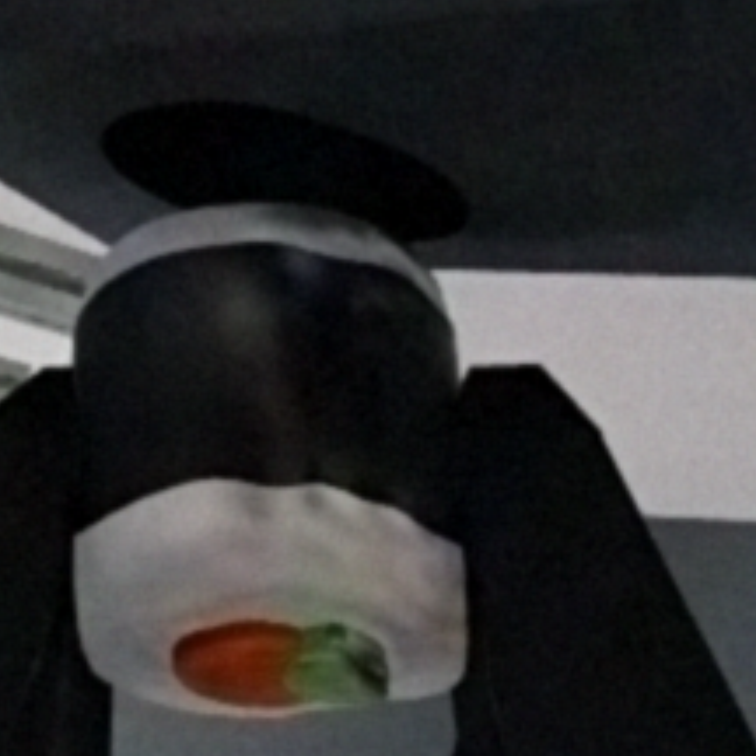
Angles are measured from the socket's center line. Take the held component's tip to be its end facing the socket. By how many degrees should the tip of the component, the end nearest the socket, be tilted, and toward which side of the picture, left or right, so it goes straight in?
11° to the right

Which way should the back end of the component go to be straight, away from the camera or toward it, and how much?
Away from the camera, 20 degrees.
